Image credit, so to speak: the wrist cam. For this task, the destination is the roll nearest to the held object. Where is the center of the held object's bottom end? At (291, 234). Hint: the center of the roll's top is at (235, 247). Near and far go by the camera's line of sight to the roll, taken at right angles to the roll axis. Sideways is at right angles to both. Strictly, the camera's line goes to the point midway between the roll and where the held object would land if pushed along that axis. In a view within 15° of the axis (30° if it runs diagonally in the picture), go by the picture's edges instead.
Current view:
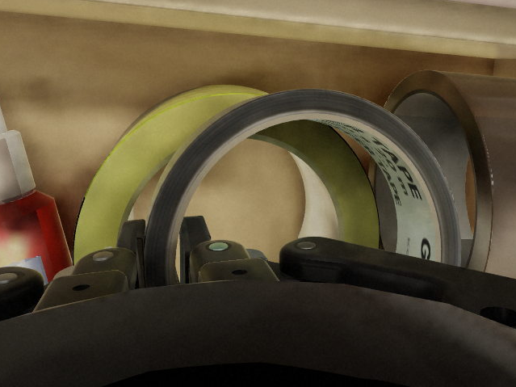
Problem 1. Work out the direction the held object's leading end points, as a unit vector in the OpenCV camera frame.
[-0.23, 0.08, 0.97]
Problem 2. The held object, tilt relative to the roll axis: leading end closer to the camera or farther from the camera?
farther
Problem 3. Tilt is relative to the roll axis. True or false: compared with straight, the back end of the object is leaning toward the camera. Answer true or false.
true
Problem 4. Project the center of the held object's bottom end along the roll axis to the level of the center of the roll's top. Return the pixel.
(281, 219)
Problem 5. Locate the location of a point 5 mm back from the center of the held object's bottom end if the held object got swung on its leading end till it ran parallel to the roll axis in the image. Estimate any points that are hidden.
(294, 240)
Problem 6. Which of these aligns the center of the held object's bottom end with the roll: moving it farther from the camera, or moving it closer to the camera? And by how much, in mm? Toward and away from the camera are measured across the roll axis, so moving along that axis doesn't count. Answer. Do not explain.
farther, 1 mm
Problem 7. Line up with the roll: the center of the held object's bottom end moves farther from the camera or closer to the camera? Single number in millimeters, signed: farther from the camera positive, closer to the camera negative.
1
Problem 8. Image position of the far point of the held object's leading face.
(349, 361)
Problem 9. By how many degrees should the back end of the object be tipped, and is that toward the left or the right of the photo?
4°, toward the left.
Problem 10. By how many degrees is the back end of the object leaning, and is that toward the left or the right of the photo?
4°, toward the right.
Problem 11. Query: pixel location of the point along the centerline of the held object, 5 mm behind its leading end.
(295, 238)
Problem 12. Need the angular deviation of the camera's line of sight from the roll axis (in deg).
22 degrees
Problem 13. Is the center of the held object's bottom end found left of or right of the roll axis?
right
